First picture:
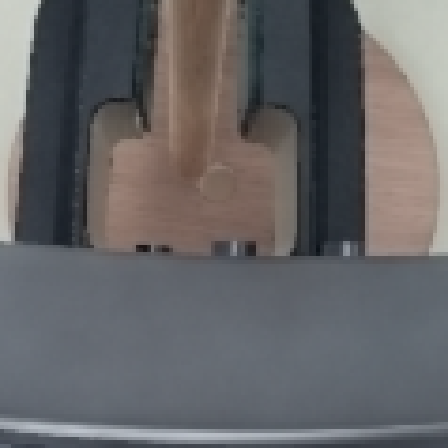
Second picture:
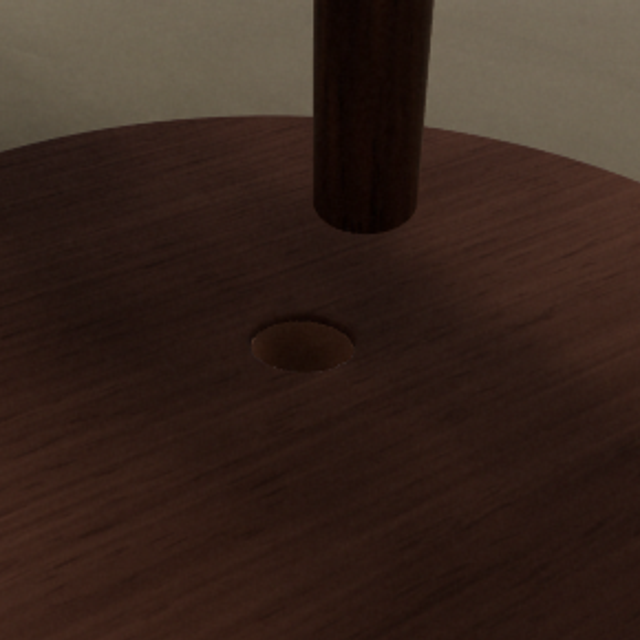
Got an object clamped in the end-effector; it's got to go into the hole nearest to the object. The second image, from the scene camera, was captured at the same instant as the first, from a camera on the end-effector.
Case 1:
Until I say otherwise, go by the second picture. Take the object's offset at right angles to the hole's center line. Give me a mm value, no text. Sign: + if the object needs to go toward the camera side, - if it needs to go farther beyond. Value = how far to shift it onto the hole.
2.6

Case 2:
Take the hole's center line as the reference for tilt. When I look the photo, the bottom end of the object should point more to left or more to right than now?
left

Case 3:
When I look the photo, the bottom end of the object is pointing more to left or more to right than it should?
right

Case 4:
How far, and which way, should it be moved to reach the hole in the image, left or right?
6.4 mm left

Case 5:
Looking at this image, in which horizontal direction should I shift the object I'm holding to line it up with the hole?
To the left.

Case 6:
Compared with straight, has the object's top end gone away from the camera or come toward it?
Toward
